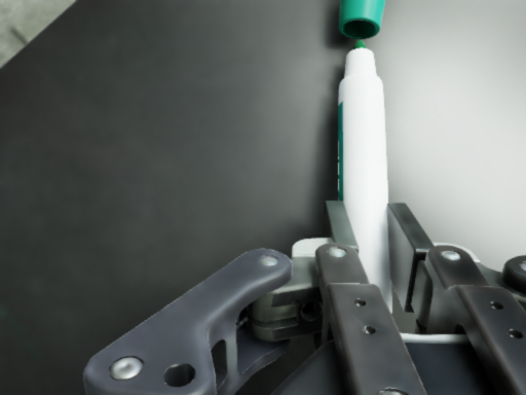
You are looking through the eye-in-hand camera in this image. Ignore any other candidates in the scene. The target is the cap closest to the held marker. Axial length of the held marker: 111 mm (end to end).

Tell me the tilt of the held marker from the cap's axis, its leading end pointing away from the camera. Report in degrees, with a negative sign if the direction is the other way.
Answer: 9

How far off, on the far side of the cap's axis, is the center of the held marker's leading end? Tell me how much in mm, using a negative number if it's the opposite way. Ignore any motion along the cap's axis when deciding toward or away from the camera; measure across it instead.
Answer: 5.1

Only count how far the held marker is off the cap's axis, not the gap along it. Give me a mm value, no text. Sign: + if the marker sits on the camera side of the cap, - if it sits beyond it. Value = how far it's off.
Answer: -5.1

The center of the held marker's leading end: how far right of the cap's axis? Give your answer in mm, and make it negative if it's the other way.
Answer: 0.9

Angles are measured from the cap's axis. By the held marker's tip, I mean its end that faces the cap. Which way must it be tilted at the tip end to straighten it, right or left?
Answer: right
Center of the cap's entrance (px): [359, 29]
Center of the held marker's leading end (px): [359, 42]
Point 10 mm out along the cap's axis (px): [355, 51]
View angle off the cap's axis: 59 deg
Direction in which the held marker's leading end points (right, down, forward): [0.05, -0.94, 0.34]
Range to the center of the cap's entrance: 20.8 cm
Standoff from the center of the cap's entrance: 2.7 mm
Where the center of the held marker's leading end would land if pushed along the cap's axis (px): [360, 36]
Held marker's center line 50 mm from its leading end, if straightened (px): [342, 155]
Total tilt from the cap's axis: 12 deg
